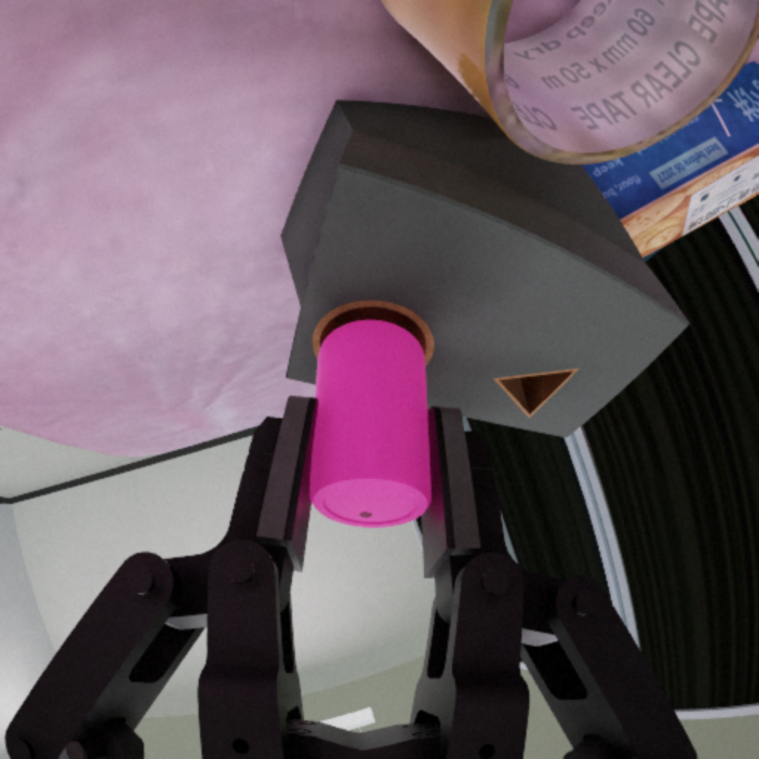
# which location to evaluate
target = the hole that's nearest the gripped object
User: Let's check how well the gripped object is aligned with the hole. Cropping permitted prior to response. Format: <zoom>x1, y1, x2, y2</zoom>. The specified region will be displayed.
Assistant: <zoom>210, 230, 520, 540</zoom>
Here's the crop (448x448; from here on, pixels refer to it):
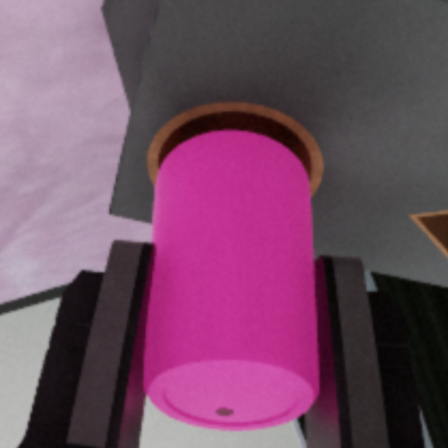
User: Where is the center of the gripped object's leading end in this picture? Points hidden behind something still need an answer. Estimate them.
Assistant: [232, 191]
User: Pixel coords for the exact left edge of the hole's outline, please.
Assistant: [158, 167]
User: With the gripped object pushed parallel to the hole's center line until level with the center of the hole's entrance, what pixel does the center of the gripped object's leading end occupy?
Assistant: [233, 170]
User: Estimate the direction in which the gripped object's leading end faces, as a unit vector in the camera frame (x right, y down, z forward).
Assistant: [0.01, -0.71, 0.70]
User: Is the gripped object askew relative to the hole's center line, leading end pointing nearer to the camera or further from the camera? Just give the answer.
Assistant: Further
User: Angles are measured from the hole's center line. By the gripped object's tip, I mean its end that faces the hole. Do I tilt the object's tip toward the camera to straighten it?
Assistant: Yes.
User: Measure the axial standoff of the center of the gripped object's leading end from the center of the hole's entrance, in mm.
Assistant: 6
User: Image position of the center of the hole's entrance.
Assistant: [234, 170]
